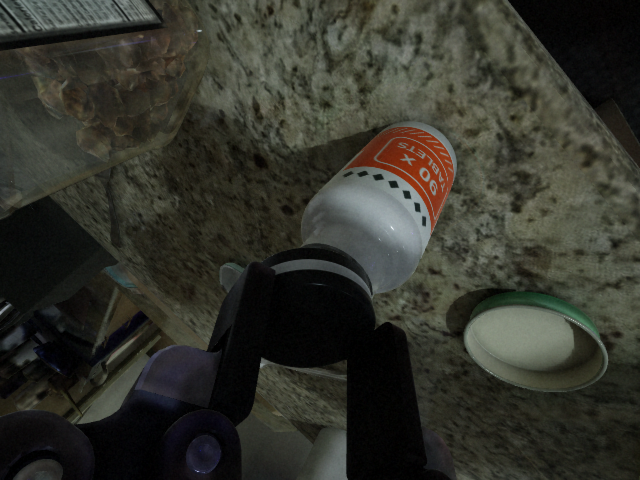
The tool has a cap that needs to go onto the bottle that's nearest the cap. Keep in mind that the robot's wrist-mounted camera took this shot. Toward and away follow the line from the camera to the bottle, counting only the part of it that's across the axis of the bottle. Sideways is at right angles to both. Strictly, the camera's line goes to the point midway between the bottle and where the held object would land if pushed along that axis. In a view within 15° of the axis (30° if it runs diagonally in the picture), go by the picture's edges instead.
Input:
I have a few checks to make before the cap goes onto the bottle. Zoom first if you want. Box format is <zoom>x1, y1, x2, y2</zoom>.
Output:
<zoom>230, 200, 430, 400</zoom>
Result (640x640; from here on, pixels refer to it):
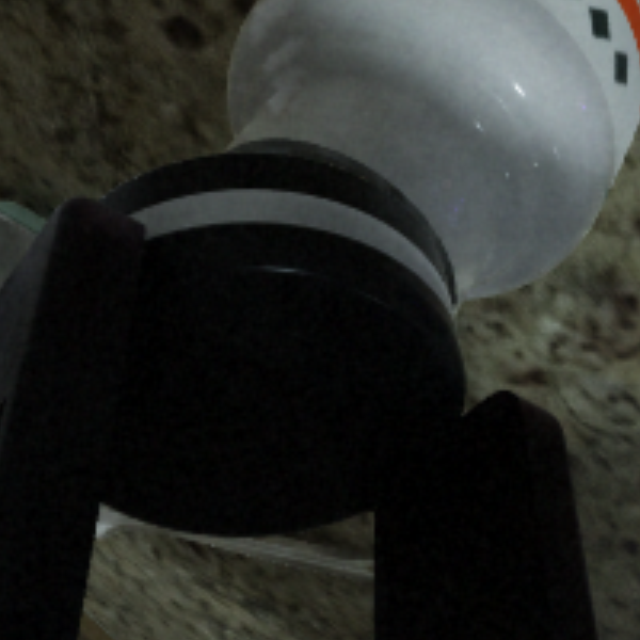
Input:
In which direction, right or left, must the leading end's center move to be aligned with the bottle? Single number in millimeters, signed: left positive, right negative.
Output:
-3.3
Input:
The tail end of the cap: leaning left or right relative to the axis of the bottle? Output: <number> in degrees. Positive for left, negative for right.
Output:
-26
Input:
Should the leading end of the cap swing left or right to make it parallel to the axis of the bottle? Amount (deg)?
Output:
right, 26°
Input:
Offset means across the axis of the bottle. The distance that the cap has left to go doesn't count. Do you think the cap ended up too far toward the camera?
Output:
Yes
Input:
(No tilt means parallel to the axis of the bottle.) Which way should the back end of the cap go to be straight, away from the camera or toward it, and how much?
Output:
Away from the camera, 15 degrees.
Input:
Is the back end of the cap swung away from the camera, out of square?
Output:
No
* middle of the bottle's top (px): (321, 256)
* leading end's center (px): (247, 305)
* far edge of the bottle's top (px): (271, 324)
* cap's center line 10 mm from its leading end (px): (248, 383)
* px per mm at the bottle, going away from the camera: 5.8
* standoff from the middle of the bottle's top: 12.6 mm
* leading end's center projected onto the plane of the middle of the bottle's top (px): (303, 228)
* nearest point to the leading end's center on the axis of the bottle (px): (266, 335)
